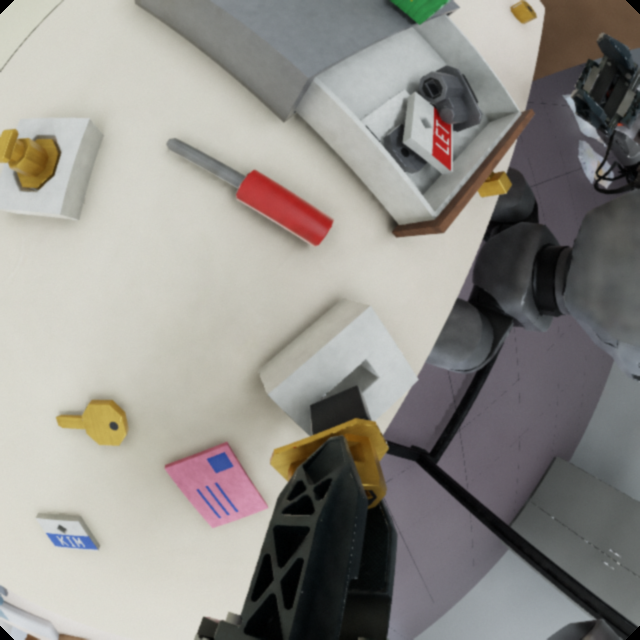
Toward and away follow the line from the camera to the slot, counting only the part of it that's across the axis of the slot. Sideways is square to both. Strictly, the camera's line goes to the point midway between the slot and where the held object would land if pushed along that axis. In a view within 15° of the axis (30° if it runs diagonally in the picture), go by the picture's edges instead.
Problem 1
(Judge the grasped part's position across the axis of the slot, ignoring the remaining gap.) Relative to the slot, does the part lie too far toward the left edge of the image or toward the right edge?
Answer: It lies too far toward the left edge.

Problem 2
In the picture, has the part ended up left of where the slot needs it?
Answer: Yes

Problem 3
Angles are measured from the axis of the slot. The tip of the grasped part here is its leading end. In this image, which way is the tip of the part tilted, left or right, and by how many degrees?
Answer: Right, 19 degrees

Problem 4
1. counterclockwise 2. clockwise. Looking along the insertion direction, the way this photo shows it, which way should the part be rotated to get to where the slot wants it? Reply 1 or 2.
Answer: 1
